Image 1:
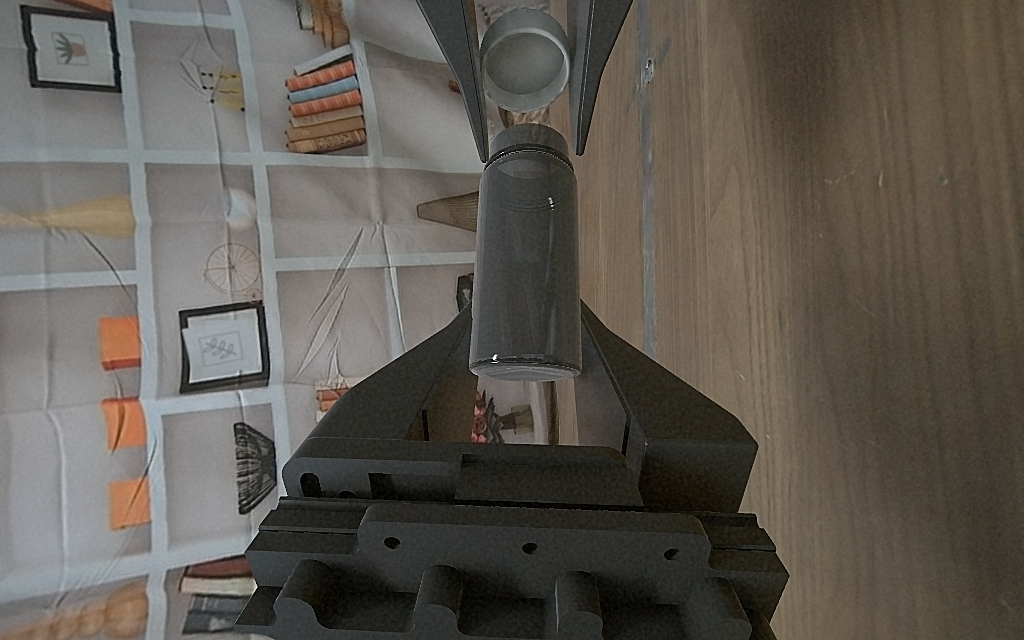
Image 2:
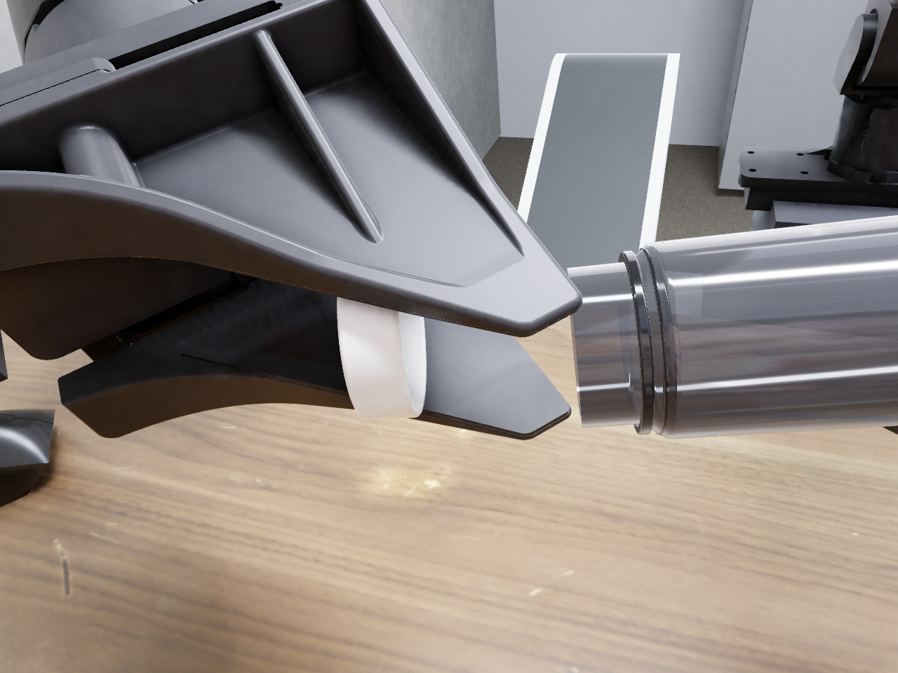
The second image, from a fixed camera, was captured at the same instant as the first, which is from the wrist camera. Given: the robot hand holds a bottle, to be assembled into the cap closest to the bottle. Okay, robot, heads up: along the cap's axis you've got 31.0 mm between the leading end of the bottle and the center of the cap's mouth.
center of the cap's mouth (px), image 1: x=525, y=75
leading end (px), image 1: x=528, y=153
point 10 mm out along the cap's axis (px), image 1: x=526, y=94
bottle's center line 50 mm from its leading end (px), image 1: x=526, y=273
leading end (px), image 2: x=574, y=347
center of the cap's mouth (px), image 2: x=413, y=328
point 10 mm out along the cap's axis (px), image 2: x=462, y=324
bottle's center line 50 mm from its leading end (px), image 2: x=862, y=323
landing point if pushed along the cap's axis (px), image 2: x=412, y=359
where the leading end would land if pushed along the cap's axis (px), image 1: x=524, y=93
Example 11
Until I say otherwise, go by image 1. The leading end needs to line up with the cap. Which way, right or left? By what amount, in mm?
right, 1 mm
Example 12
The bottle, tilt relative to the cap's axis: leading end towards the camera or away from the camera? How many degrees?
towards, 2°
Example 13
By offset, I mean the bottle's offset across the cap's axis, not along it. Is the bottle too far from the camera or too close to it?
Too far from the camera, by 8 mm.
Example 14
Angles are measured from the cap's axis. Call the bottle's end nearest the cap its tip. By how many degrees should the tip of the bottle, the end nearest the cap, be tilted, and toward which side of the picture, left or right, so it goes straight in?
4° to the left
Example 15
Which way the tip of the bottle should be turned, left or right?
It should be turned to the left.
